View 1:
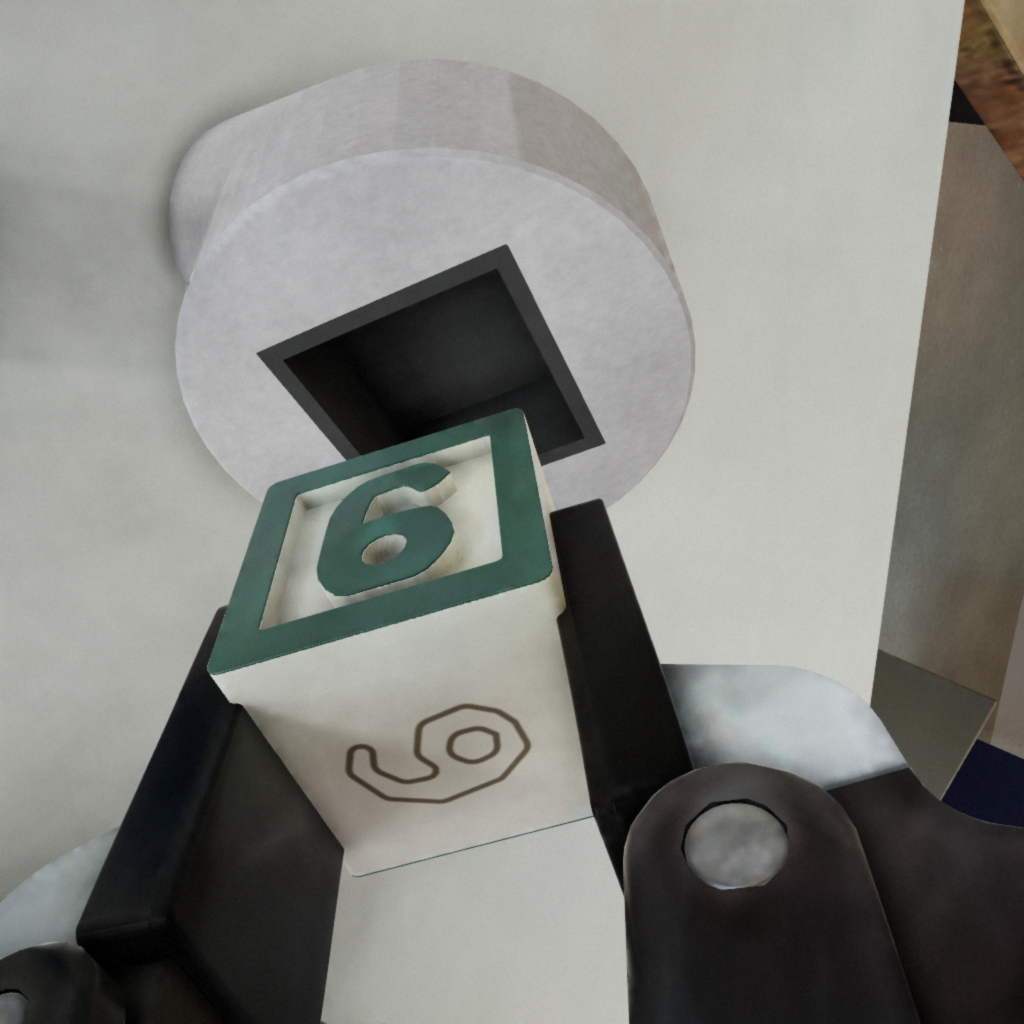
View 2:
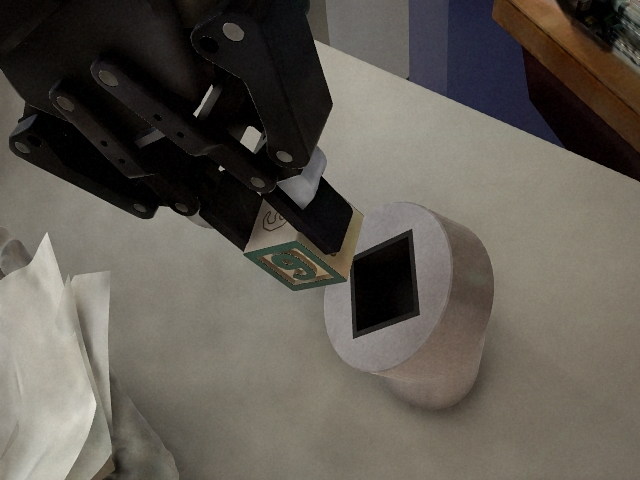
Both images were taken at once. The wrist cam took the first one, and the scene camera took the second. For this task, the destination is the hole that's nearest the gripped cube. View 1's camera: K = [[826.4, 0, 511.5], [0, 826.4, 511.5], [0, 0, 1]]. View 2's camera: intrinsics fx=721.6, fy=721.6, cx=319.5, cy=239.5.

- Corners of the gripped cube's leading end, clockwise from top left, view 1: [266, 483], [522, 405], [588, 608], [369, 669]
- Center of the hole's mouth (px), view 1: [442, 401]
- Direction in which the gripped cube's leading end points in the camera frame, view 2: [0.64, 0.52, 0.57]
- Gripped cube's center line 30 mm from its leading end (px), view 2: [279, 214]
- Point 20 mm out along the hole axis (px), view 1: [442, 499]
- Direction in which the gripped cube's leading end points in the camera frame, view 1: [-0.08, -0.55, 0.83]
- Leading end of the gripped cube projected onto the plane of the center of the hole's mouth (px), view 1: [438, 377]
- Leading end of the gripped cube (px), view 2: [329, 254]
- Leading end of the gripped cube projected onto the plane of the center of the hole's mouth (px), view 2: [384, 274]
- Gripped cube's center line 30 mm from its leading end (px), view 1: [439, 747]
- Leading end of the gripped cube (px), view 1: [438, 550]
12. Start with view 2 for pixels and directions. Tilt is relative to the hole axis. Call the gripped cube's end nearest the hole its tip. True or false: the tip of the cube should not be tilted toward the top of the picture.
False
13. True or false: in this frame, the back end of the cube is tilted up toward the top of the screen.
True
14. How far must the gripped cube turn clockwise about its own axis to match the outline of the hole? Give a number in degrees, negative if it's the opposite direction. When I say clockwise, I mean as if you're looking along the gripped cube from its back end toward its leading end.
-8
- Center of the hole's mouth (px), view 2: [382, 284]
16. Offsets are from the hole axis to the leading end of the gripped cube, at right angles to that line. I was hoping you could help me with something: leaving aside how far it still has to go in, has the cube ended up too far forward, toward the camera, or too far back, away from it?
back
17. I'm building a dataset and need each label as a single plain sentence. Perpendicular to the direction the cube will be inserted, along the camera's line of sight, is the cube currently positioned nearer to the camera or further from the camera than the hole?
It is positioned further from the camera.
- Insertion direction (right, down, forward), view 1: [-0.06, -0.74, 0.67]
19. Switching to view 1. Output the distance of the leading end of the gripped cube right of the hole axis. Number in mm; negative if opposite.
-1
